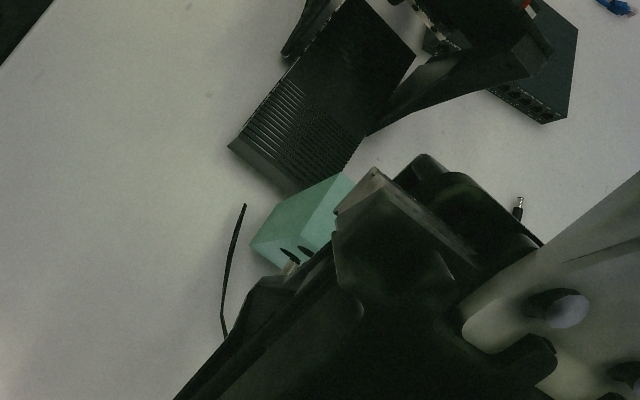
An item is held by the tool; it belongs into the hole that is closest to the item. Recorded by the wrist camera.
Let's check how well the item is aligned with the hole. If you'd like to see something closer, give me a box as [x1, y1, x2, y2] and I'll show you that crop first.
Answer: [250, 200, 350, 300]
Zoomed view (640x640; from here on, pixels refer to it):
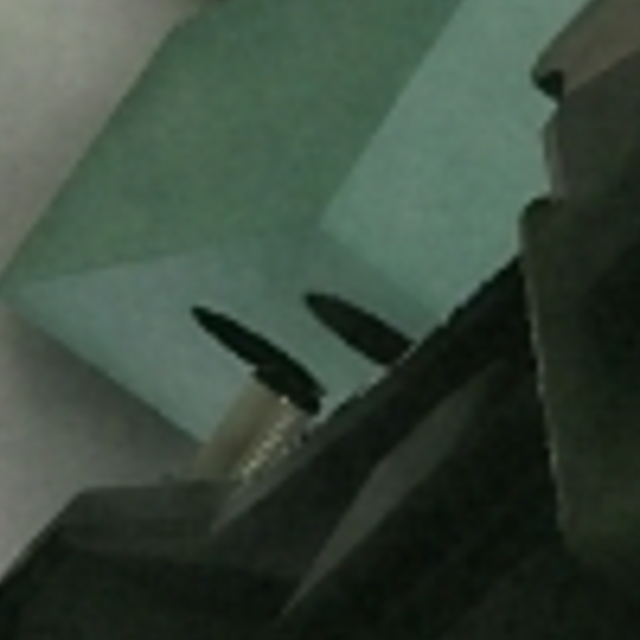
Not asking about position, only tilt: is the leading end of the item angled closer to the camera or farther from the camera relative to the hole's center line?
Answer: closer
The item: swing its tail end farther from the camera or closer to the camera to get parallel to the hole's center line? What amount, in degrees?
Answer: closer, 13 degrees
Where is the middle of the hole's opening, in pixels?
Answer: (381, 345)
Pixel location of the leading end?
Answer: (292, 382)
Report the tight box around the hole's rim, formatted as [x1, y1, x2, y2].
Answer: [313, 298, 451, 390]
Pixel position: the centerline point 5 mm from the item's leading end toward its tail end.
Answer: (252, 444)
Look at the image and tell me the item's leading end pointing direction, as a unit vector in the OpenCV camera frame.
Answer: [0.55, -0.83, 0.12]
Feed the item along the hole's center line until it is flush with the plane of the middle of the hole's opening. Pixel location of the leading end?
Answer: (336, 314)
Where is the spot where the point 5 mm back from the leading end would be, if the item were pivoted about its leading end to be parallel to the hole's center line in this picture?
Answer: (253, 444)
